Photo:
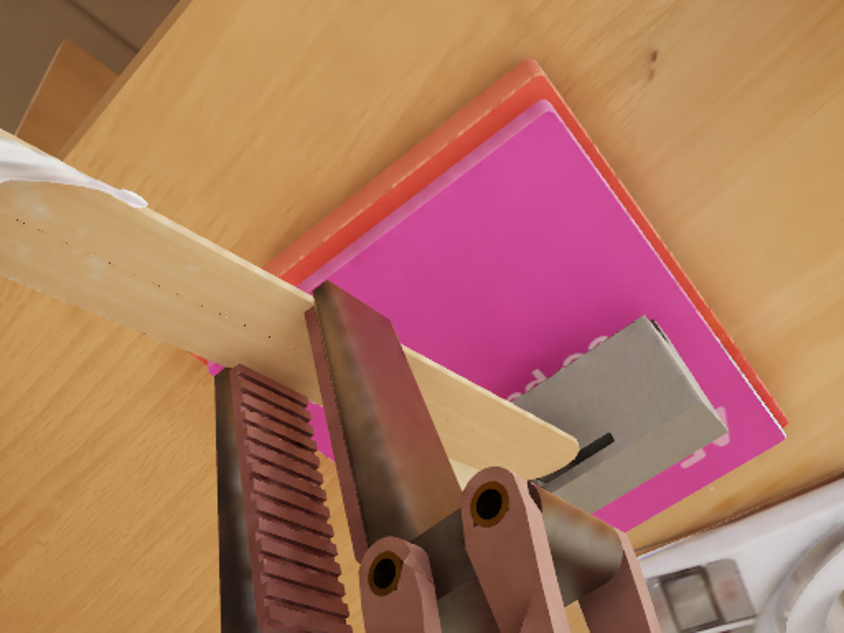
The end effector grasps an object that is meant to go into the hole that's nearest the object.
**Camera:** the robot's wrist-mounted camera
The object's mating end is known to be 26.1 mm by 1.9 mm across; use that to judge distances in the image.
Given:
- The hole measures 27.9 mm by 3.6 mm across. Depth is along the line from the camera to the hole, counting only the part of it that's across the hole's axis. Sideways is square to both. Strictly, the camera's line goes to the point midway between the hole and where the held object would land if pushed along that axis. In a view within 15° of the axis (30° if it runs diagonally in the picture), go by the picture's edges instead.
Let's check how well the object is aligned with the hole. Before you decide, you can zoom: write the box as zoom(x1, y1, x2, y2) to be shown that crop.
zoom(410, 330, 680, 600)
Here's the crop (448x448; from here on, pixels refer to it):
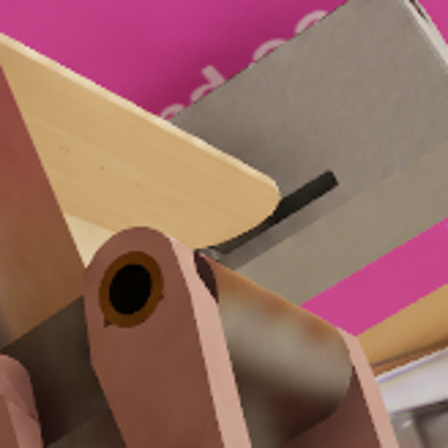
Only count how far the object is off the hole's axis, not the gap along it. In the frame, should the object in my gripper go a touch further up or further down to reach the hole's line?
up
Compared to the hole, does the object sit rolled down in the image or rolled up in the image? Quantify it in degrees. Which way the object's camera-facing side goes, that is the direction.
7 deg down
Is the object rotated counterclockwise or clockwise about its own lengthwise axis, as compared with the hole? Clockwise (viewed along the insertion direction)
clockwise
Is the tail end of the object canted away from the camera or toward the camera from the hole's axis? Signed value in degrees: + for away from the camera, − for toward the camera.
+6
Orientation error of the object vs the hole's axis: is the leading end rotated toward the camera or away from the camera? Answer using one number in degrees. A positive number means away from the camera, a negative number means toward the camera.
-6
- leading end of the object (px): [242, 229]
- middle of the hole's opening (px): [272, 215]
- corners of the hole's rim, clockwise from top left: [207, 245], [330, 168], [340, 184], [215, 261]
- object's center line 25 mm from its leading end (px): [171, 195]
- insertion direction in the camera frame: [0.51, 0.36, 0.78]
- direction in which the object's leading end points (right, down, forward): [0.60, 0.36, 0.72]
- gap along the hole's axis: 8.6 mm
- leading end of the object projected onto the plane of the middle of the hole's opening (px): [260, 239]
